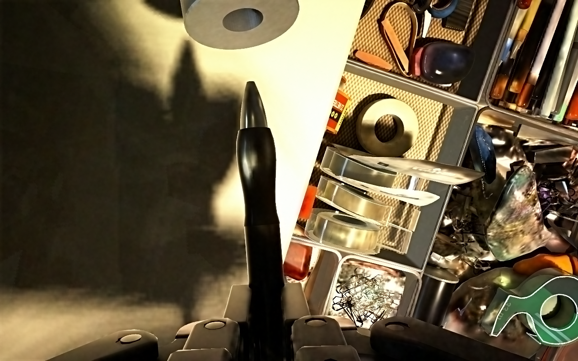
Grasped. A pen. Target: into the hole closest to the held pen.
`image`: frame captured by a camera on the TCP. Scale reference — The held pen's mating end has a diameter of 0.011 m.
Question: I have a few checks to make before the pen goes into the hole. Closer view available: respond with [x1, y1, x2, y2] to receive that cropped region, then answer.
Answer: [120, 0, 410, 290]
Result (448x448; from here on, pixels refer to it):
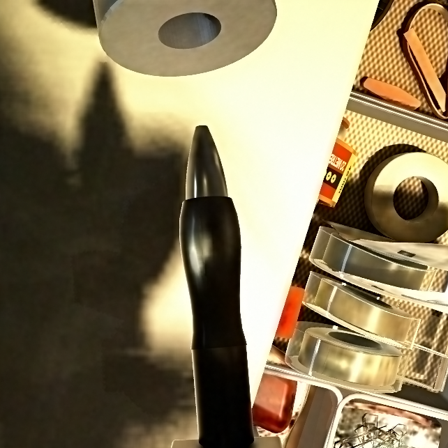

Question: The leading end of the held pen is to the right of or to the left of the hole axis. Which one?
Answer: Left

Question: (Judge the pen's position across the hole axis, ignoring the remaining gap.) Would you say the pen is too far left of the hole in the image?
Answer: Yes
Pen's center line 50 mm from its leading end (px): [218, 356]

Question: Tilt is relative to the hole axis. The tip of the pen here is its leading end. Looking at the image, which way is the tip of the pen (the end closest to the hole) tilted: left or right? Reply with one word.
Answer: right

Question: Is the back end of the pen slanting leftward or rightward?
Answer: It slants leftward.

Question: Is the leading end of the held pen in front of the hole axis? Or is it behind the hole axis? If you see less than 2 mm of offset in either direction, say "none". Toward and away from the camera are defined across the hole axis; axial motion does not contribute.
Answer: Behind

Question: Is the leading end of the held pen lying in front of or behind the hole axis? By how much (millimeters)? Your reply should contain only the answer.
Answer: Behind, 6 mm
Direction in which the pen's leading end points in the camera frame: [-0.08, -0.99, 0.07]
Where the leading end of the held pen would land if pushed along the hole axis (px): [186, 47]

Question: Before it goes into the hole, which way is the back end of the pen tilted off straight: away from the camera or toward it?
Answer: The back end is tilted 9° away from the camera.

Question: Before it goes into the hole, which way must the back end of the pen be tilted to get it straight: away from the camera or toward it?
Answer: The back end must be tilted 9° toward the camera.
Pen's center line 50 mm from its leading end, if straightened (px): [245, 350]
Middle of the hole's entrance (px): [189, 31]
